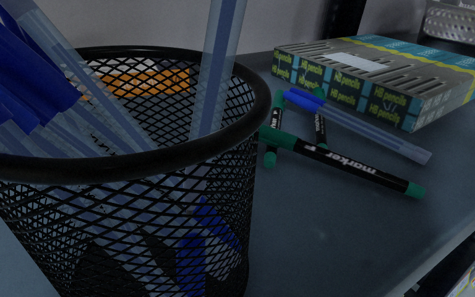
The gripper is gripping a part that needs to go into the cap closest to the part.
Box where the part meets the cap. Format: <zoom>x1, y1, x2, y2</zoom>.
<zoom>100, 157, 240, 297</zoom>
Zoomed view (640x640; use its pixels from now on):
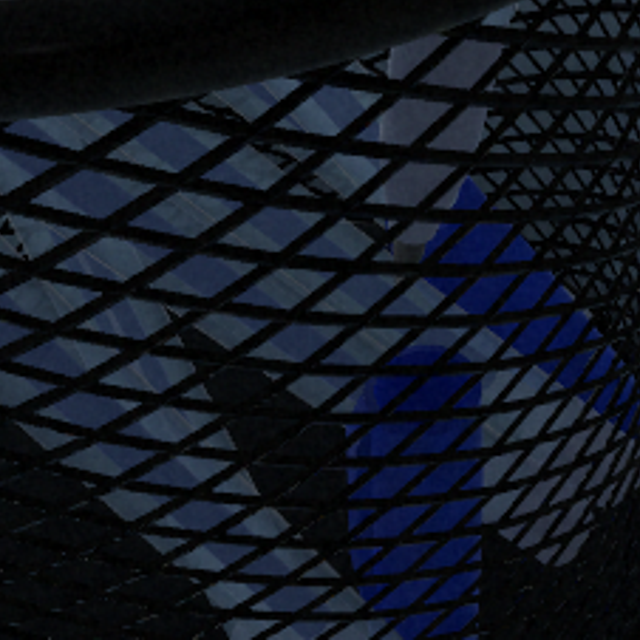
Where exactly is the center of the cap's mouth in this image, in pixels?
(422, 387)
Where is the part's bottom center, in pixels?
(400, 292)
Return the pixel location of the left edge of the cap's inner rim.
(373, 392)
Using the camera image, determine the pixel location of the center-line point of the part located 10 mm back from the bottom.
(420, 183)
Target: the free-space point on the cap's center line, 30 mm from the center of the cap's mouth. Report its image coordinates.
(411, 87)
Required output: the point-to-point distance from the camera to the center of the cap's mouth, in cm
11.3 cm
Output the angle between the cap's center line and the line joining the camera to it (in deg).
40
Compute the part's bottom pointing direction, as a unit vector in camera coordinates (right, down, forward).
[-0.22, 0.84, 0.49]
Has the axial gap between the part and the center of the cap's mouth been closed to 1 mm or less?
No
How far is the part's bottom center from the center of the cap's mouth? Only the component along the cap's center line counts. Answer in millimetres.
15.9 mm
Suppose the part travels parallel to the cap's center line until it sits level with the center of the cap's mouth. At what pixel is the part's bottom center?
(407, 441)
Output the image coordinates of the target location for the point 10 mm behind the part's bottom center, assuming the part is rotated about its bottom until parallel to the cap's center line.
(395, 183)
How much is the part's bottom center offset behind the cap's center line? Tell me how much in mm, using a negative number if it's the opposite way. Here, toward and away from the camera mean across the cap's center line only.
-5.0
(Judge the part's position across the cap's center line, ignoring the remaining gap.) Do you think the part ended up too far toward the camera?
Yes
